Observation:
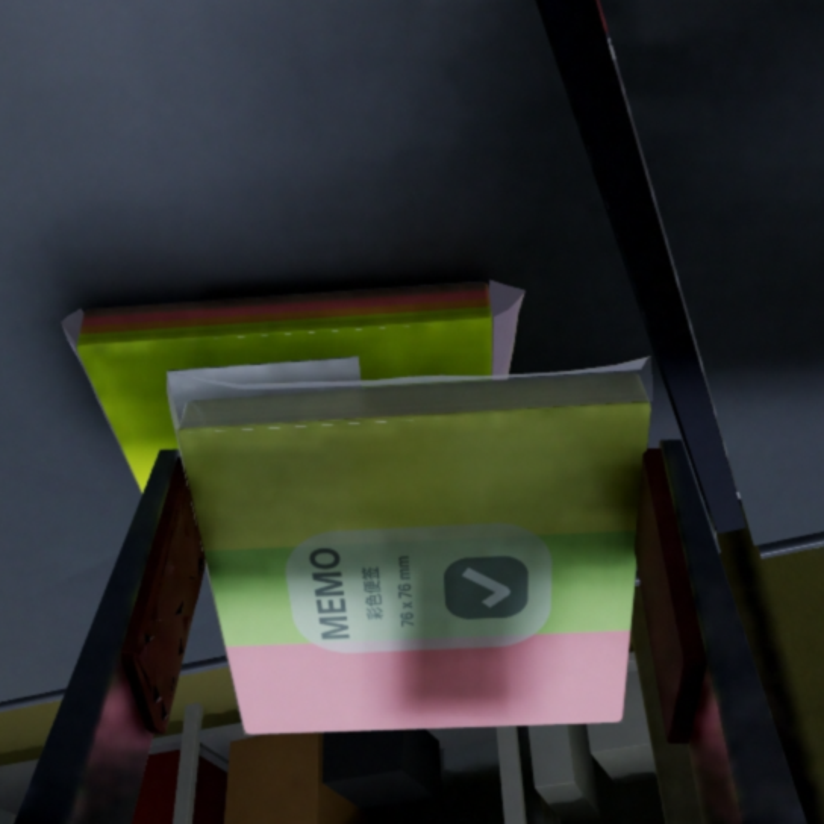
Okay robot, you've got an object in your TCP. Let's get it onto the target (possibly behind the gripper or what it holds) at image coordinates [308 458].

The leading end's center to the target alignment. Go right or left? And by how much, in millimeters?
Left, 21.6 mm
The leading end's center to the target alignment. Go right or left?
Left
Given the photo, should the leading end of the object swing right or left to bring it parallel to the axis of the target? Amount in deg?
Left, 1.4°
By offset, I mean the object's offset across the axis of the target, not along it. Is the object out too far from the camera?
No
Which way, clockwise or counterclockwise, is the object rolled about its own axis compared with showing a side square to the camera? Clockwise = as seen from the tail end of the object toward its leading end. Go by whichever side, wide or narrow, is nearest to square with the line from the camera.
Counterclockwise
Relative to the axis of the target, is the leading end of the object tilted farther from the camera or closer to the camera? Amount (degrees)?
Farther, 17.6°
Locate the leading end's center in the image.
[416, 554]
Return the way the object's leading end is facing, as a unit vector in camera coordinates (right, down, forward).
[0.03, -0.57, 0.82]
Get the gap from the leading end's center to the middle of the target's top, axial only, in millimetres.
26.8 mm
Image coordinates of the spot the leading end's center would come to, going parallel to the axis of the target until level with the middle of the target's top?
[411, 443]
